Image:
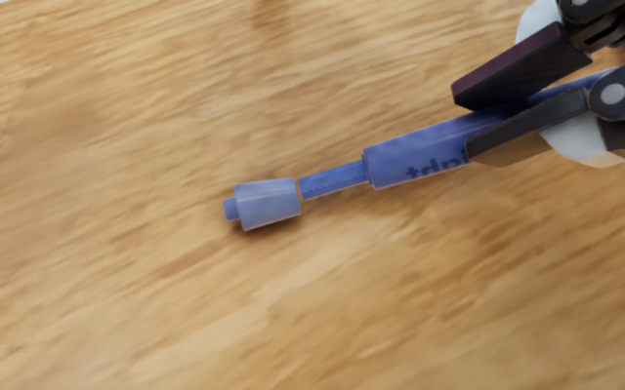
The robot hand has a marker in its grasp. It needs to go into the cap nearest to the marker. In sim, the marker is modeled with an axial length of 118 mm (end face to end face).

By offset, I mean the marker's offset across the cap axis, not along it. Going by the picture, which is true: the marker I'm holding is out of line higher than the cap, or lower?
higher

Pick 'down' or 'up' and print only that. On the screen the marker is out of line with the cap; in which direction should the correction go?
down

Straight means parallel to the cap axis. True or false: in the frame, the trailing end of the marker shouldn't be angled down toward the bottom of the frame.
False

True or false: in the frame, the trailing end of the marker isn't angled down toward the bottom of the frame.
True

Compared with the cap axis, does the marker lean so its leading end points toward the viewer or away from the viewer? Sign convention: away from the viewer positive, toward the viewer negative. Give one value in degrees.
10

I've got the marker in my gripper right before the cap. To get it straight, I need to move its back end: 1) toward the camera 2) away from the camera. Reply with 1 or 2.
2
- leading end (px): (301, 189)
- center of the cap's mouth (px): (297, 195)
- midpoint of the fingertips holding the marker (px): (475, 127)
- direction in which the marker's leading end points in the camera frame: [-0.95, 0.29, 0.11]
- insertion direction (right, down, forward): [-0.98, 0.20, -0.07]
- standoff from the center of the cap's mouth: 2.1 mm
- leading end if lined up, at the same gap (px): (302, 194)
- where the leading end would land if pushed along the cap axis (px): (296, 190)
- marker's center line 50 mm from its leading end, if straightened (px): (427, 164)
